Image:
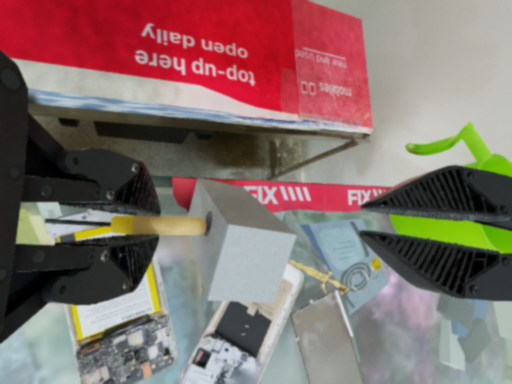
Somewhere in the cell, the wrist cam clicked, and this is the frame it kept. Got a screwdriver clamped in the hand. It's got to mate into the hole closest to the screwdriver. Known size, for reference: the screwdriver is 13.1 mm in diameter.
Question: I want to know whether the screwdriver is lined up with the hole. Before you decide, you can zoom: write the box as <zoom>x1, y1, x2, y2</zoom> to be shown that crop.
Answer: <zoom>140, 170, 240, 270</zoom>
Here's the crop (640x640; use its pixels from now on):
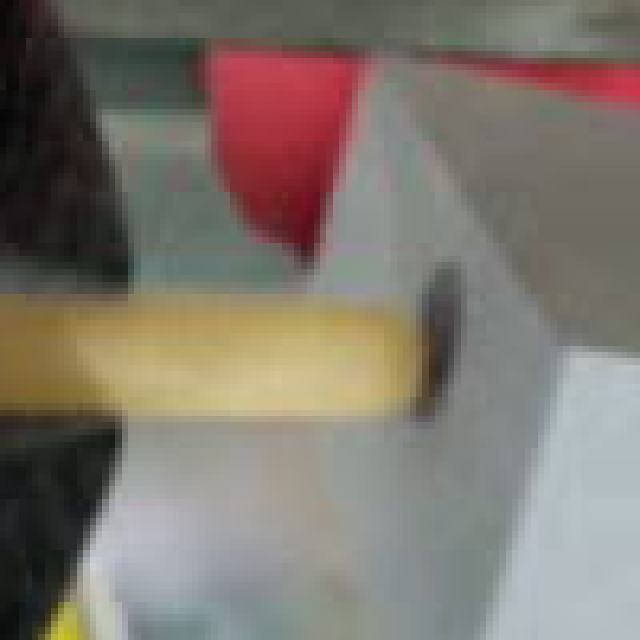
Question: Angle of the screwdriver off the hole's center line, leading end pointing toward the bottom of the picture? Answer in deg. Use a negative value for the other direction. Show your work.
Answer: Leading end at x=410, y=359
30 mm back along its center line: x=144, y=355
If it were straight, that would be at x=146, y=321
The difference has a component of 33.5 px toward the bottom of the picture
At about 9.26 px/mm, that's 33.5 / 9.26 = 3.6 mm
Its back end leans asin(3.6 / 30) = 7° that way, so its leading end points toward the top of the picture
So: -7
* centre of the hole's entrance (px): x=434, y=342
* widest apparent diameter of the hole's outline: 144 px
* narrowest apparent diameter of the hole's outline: 38 px
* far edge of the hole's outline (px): x=416, y=340
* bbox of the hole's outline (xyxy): [413, 272, 457, 414]
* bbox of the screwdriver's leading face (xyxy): [396, 312, 425, 407]
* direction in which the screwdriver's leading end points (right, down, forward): [0.88, 0.07, 0.47]
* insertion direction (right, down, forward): [0.90, 0.19, 0.40]
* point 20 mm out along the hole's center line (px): x=262, y=317
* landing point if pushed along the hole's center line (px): x=427, y=362
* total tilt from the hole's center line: 8°
